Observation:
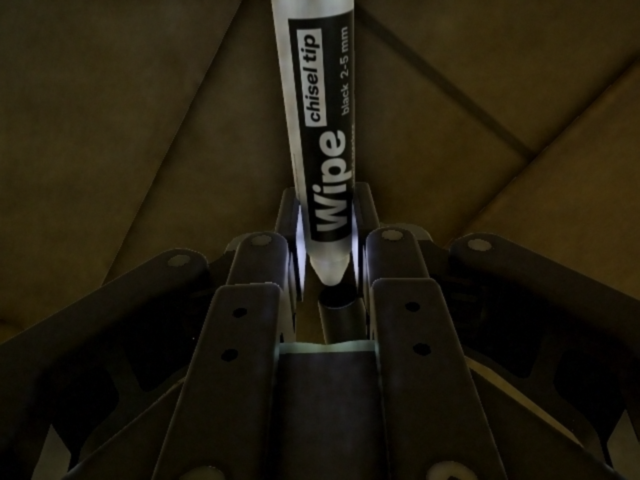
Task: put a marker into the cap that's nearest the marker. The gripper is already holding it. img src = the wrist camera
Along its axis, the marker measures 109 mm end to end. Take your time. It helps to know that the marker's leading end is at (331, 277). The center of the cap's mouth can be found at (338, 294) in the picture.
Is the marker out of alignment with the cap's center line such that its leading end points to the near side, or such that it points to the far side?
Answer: far side

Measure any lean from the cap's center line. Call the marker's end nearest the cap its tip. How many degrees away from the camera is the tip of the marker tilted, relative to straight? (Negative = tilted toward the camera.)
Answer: 11°

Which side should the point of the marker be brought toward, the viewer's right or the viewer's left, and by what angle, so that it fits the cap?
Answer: The viewer's right, 7°

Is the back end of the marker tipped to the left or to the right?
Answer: right

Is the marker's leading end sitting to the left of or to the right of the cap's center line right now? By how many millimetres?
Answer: left, 1.2 mm

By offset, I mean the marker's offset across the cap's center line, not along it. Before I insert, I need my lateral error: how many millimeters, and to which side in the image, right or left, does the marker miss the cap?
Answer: 1.2 mm, left

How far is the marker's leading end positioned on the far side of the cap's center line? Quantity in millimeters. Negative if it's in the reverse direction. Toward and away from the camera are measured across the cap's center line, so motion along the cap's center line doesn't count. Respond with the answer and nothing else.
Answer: +4.7

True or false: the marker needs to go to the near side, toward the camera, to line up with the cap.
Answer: True

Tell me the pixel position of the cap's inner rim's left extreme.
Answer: (319, 299)

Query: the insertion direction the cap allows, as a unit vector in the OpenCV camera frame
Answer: [0.21, 0.84, 0.50]

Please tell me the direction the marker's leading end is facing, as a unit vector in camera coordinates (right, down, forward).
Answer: [0.06, 0.75, 0.65]

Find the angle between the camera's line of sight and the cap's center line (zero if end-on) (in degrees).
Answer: 51 degrees

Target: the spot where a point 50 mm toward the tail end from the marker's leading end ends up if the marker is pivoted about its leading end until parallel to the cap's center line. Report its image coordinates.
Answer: (300, 154)

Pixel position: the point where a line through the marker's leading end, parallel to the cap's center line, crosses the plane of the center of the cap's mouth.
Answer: (333, 288)
